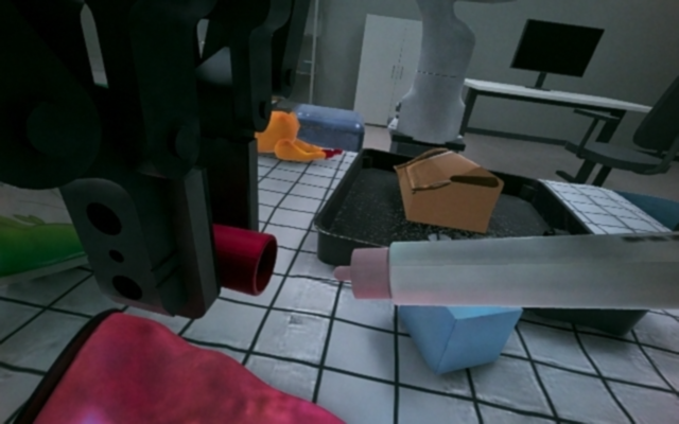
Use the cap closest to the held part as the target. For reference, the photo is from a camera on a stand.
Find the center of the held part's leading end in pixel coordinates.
[333, 273]
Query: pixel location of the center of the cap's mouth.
[266, 265]
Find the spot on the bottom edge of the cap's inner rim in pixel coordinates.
[259, 292]
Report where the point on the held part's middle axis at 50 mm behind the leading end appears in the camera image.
[555, 271]
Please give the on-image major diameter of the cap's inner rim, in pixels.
54 px
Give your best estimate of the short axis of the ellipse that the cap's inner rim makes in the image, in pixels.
16 px
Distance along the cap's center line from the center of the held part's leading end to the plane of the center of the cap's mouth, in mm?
17.7 mm
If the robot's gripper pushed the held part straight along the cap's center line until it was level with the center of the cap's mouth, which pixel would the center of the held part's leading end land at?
[269, 259]
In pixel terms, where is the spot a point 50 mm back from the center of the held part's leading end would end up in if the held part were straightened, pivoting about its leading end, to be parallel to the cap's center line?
[534, 319]
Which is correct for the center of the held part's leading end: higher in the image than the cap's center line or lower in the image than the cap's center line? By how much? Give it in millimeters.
Higher, 1.7 mm
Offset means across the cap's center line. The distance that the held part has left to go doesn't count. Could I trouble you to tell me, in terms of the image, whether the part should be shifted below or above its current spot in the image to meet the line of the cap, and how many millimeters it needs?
Below, 1.7 mm
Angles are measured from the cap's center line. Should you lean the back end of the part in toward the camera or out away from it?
away
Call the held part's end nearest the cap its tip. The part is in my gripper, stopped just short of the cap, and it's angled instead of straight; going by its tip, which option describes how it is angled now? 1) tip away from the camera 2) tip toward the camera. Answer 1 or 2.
1
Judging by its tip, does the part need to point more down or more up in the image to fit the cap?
up
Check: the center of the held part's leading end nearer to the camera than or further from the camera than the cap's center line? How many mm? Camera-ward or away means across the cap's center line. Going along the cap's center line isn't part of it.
Further, 0.5 mm
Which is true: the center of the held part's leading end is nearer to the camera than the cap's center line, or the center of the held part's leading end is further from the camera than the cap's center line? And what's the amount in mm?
Further, 0.5 mm
